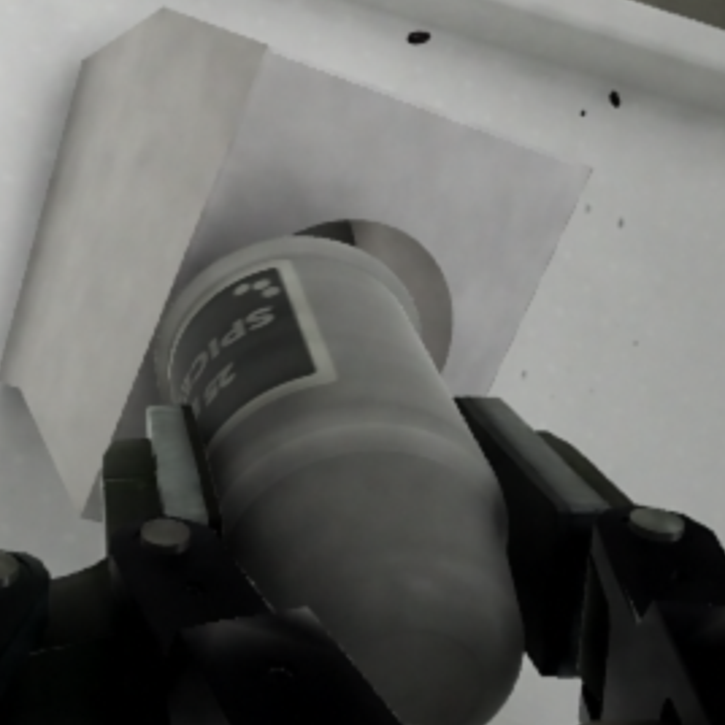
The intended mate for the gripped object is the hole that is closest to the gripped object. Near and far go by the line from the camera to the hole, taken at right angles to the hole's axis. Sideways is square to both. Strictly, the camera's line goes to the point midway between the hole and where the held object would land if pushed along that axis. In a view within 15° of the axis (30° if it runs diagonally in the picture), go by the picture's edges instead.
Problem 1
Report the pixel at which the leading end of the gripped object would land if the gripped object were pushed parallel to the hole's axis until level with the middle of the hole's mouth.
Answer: (267, 333)
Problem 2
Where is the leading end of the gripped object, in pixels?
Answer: (286, 350)
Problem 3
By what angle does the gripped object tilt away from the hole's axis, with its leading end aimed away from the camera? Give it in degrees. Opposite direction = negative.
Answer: 5.8
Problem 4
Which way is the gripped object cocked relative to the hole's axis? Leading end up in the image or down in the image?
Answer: Up
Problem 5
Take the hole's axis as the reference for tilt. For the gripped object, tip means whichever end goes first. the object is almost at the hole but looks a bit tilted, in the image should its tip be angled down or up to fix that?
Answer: its tip should be angled down.
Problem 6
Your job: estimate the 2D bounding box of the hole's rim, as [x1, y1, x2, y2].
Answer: [208, 219, 452, 466]
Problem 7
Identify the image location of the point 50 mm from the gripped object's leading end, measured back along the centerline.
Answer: (356, 552)
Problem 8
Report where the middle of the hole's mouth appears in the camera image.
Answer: (333, 347)
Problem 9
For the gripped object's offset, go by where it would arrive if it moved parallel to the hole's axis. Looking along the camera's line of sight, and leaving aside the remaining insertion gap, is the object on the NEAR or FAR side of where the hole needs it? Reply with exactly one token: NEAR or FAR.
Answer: NEAR
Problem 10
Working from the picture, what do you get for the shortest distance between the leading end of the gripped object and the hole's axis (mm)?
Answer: 13.7 mm
